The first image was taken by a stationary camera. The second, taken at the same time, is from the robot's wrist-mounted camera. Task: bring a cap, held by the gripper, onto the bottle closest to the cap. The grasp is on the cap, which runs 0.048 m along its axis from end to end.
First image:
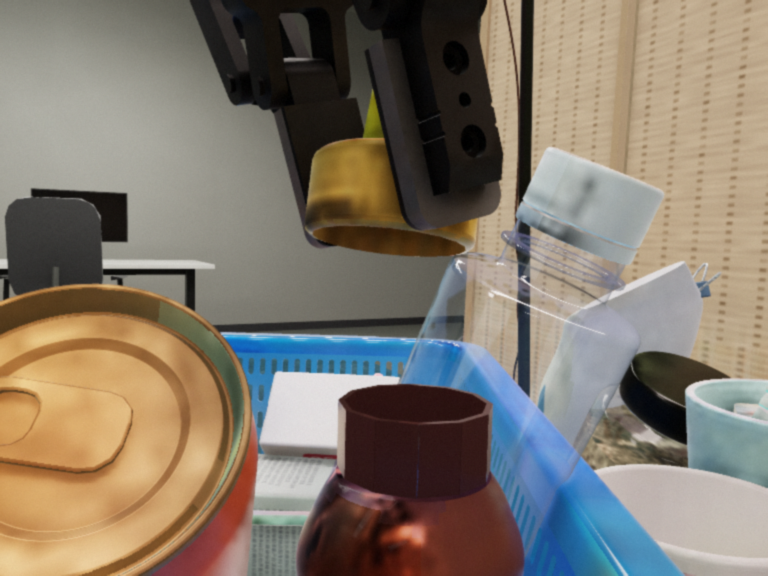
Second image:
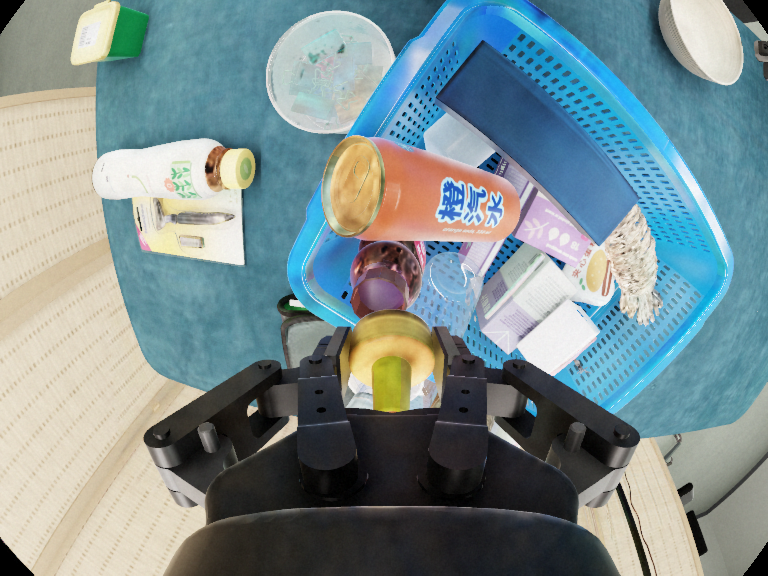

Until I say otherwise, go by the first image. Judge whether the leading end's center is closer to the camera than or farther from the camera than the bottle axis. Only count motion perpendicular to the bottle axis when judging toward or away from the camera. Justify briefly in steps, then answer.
The first image: leading end at (388, 242), bottle at (415, 401)
The second image: leading end at (391, 337), bottle at (378, 303)
Let g be the gap along the axis, d the offset away from the first image's camera, and s the offset to the right in the first image
s ≈ -7.2 mm
In the first image it looks 37.2 mm out along the axis: 0.97 g + 0.25 d + 0.01 s = 37.2
In the second image it looks 11.3 mm across the axis (right is positive): 0.95 d - 0.32 s = 11.3
Solving: g = 36.0 mm, d = 9.5 mm
Final answer: farther
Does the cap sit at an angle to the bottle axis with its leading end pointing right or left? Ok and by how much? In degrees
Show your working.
Leading end at (388, 242)
10 mm back along its center line: (393, 202)
If it were straight, that would be at (390, 200)
The difference has a component of 3.2 px right
At about 4.17 px/mm, that's 3.2 / 4.17 = 0.8 mm
Its back end leans asin(0.8 / 10) = 5° that way, so its leading end points left
Final answer: left, 5 degrees
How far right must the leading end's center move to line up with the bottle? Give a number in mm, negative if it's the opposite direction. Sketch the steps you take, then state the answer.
Leading end at (388, 242), bottle at (415, 401)
Gap along the axis ≈ 36.0 mm
Pushed straight on, it lands at (385, 390)
Its miss has a component of 30.6 px left
Scale that way ≈ 4.23 px/mm
Offset = 30.6 / 4.23 = 7.2 mm
Final answer: 7.2
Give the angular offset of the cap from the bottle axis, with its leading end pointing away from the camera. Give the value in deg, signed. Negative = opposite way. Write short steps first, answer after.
If it were straight, the cap would be seen about 90° from end-on
It's seen about 100° from end-on
Its back end leans 100 - 90 = 10° farther from the camera, so its leading end points closer to the camera
Final answer: -10
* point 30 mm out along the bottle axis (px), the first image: (419, 270)
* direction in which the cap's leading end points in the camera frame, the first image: [-0.11, 0.99, -0.10]
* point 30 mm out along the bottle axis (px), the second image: (370, 331)
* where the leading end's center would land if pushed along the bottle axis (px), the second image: (397, 303)
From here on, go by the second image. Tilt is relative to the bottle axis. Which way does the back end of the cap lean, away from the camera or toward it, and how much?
Away from the camera, 8 degrees.
